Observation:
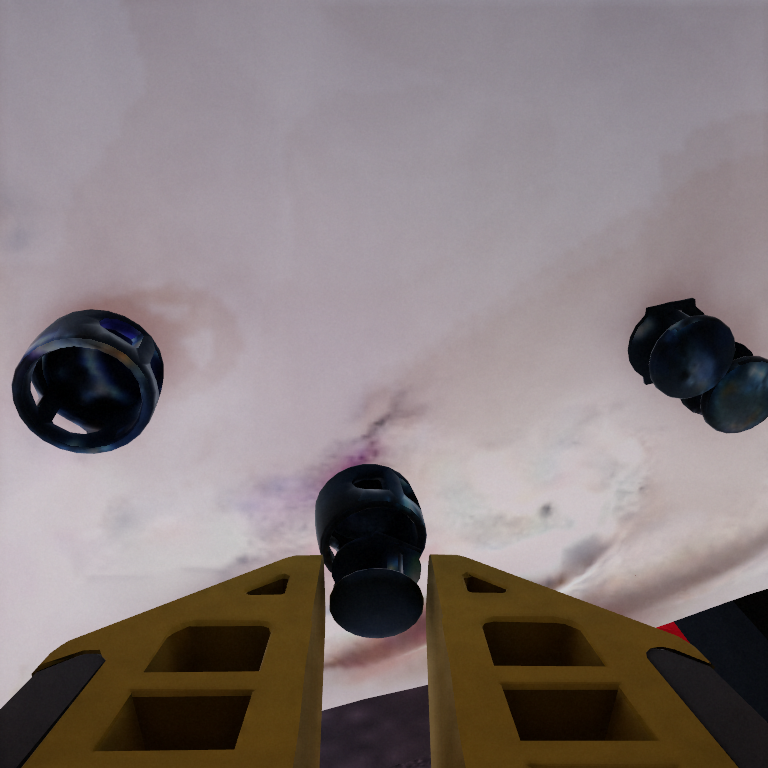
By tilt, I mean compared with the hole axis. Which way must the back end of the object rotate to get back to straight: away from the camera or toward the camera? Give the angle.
Toward the camera, 4°
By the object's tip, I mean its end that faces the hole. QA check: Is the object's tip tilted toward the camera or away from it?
The tip is tilted 4° toward the camera.
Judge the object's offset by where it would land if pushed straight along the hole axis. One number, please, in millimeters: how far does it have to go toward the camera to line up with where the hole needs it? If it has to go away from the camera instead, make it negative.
+3 mm
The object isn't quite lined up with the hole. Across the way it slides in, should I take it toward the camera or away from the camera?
toward
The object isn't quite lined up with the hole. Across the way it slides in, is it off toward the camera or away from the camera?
away
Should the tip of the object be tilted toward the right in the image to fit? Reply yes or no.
no
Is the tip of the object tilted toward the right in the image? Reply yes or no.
yes
